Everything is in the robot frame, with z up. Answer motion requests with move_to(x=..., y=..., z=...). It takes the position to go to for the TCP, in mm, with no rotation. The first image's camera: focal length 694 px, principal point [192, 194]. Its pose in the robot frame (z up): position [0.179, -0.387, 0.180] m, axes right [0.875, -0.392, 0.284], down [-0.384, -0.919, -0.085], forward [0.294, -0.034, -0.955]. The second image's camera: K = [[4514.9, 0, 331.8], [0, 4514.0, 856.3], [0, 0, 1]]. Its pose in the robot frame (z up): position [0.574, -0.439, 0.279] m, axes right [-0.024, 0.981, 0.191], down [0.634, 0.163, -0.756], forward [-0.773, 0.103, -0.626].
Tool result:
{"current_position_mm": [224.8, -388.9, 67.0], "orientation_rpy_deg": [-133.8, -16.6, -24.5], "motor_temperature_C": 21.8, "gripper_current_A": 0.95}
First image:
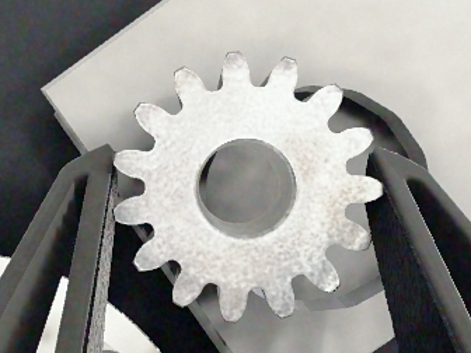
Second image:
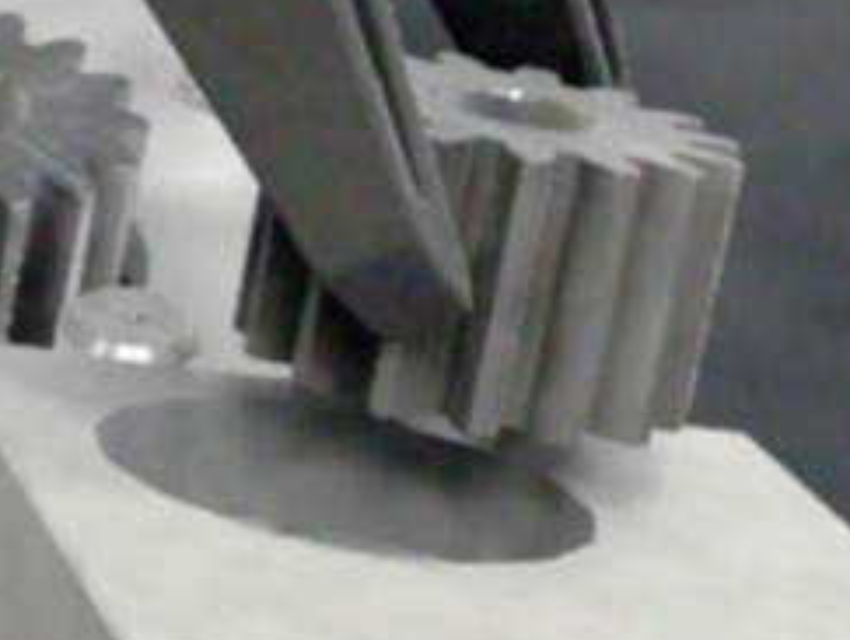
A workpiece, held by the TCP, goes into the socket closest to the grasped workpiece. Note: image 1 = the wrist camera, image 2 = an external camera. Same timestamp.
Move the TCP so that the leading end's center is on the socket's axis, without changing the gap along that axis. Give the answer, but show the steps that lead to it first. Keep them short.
Now at [224.8, -388.9, 67.0]
Move by [13.4, -9.6, 4.6]
x: 224.8 + 13.4 = 238.2
y: -388.9 - 9.6 = -398.5
z: 67.0 + 4.6 = 71.6
Answer: move_to(x=238.2, y=-398.5, z=71.6)
